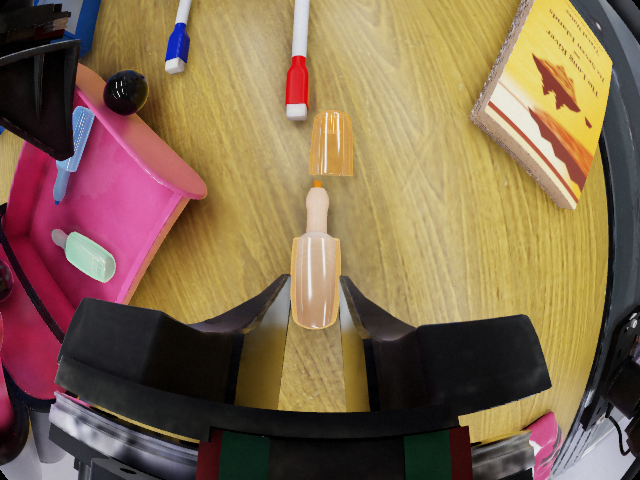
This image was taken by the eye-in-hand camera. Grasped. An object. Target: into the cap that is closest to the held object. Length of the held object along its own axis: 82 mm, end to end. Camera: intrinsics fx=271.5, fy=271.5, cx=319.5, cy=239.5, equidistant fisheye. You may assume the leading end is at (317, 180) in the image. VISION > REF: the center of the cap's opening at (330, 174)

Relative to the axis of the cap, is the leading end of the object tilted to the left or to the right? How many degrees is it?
left, 1 degree
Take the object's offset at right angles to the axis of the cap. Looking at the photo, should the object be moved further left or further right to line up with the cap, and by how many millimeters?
Further right, 7.1 mm
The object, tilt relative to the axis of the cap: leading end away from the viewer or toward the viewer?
away
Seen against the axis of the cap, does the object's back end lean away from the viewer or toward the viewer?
toward
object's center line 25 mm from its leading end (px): (316, 223)
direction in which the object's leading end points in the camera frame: [0.02, -0.99, 0.11]
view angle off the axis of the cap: 87 degrees
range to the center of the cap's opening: 15.6 cm
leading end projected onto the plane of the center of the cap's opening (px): (318, 174)
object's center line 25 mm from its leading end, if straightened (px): (316, 223)
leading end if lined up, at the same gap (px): (330, 180)
